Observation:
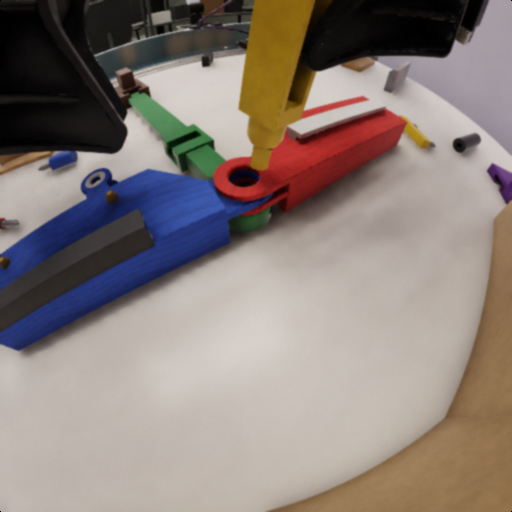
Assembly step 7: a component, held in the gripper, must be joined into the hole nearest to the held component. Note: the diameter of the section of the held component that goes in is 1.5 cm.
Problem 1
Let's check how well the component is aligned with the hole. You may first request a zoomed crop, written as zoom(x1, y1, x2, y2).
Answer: zoom(150, 60, 310, 220)
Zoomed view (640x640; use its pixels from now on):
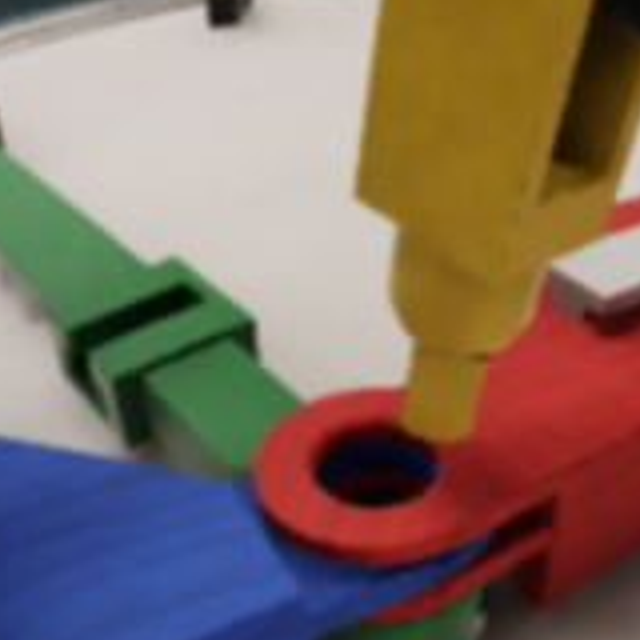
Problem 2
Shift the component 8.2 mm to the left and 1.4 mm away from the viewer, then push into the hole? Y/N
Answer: No. Tilt the component's back end 7.4° to the left and 4.2° away from the viewer, pivoting on its lower end. Then make that move, and push it straight in.
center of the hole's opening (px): (376, 460)
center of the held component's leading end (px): (435, 410)
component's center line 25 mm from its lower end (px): (468, 260)
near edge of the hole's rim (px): (374, 505)
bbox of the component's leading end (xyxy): [402, 374, 466, 448]
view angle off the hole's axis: 49.1°
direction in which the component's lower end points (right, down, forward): [-0.15, 0.44, 0.89]
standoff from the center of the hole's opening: 10.3 mm
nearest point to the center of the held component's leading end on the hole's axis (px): (375, 403)
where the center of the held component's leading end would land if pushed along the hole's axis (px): (433, 466)
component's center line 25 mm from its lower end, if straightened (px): (441, 250)
